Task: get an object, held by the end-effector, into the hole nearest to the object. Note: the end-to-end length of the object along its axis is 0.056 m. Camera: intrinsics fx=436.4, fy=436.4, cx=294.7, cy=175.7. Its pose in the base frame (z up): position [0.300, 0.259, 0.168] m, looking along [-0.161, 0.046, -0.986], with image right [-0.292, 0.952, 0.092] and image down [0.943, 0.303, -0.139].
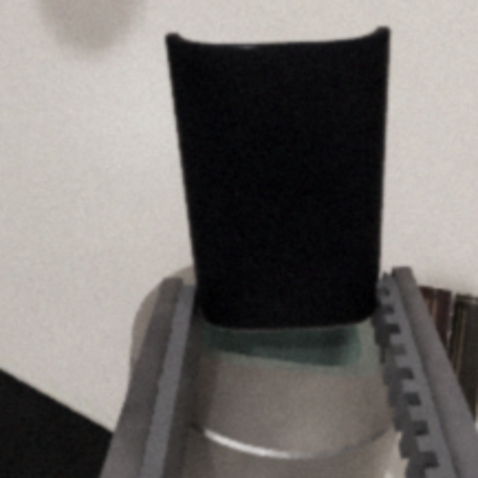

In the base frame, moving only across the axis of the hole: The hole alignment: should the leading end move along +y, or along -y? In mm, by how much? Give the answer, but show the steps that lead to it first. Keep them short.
Move right ≈ -1.5 mm, along [-0.08, 0.99, 0.10]
Move farther from the camera ≈ 8.4 mm, along [-0.47, 0.05, -0.88]
y: -1.5 × 0.99 + 8.4 × 0.05 = -1.1 mm
Final answer: -y, 1.1 mm
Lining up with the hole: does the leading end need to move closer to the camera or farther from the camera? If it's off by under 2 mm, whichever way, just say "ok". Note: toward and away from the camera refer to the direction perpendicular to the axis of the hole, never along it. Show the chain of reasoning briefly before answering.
Leading end at (289, 310), hole at (279, 325)
Gap along the axis ≈ 10.7 mm
Pushed straight in, it lands at (280, 351)
Its miss has a component of 24.9 px closer to the camera
Scale that way ≈ 2.97 px/mm
Offset = 24.9 / 2.97 = 8.4 mm
Final answer: Farther
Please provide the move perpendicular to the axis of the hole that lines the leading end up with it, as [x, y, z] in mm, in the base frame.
[-3.8, -1.1, -7.5]
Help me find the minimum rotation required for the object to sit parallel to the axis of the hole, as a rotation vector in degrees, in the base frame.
[-6, -2, -11]
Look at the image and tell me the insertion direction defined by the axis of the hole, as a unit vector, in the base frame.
[0.88, 0.12, -0.47]
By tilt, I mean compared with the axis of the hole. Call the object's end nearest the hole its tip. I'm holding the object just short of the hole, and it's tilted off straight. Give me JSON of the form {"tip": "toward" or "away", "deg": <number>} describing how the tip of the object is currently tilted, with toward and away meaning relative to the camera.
{"tip": "away", "deg": 2}
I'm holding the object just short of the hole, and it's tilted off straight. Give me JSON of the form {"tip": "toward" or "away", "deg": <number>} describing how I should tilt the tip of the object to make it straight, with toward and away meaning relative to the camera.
{"tip": "toward", "deg": 2}
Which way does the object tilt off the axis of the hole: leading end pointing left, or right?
Right
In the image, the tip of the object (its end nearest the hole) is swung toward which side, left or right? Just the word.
right
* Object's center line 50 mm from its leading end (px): (280, 65)
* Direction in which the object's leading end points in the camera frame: [0.03, 0.94, 0.34]
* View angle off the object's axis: 53°
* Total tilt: 12°
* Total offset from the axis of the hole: 8.5 mm
